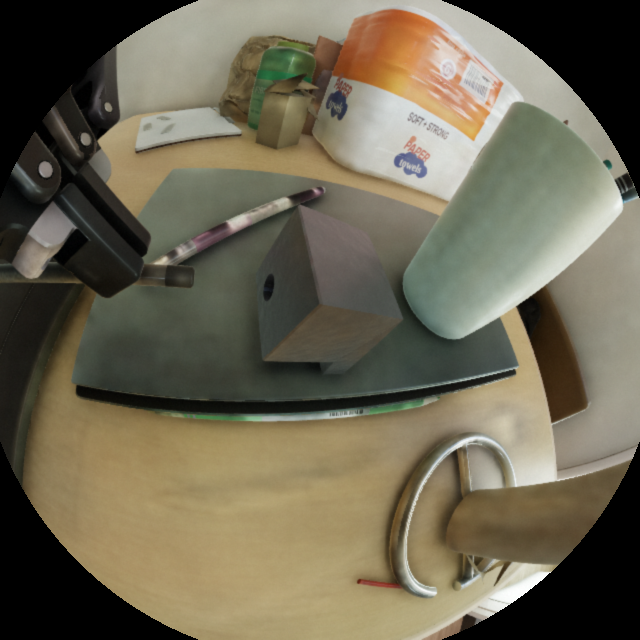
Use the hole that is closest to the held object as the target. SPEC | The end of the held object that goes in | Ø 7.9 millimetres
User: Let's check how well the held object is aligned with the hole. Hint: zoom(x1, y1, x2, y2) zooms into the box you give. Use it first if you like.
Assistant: zoom(130, 160, 340, 370)
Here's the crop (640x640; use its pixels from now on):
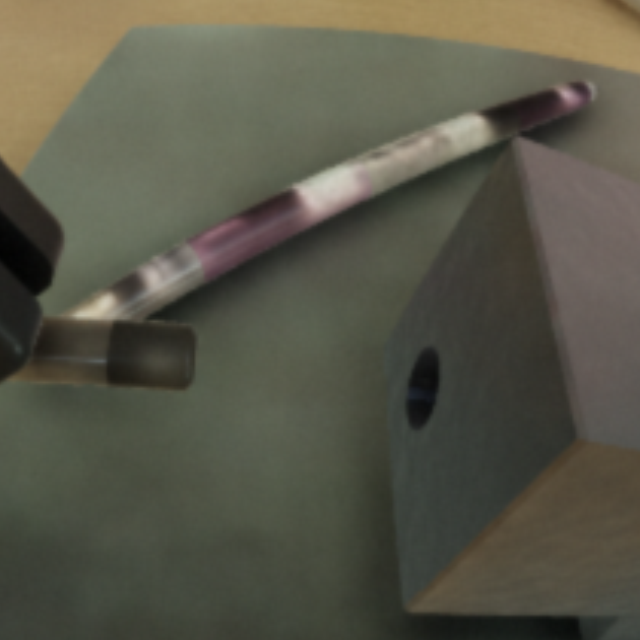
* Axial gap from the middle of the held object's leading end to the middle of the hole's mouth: 27.5 mm
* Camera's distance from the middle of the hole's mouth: 8.9 cm
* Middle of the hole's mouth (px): (422, 388)
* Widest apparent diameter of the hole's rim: 87 px
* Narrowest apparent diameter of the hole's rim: 30 px
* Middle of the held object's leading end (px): (196, 358)
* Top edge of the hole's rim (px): (430, 345)
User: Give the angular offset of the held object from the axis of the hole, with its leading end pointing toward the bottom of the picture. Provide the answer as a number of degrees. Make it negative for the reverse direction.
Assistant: -5
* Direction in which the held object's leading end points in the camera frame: [0.88, 0.04, 0.47]
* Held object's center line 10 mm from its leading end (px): (115, 353)
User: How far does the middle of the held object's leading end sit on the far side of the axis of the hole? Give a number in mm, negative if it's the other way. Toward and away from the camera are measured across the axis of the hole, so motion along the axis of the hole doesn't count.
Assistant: 4.9
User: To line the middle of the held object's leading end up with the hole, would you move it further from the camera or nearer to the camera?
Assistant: Nearer
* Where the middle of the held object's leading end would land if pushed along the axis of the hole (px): (408, 392)
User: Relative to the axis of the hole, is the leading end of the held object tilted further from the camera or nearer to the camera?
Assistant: Nearer
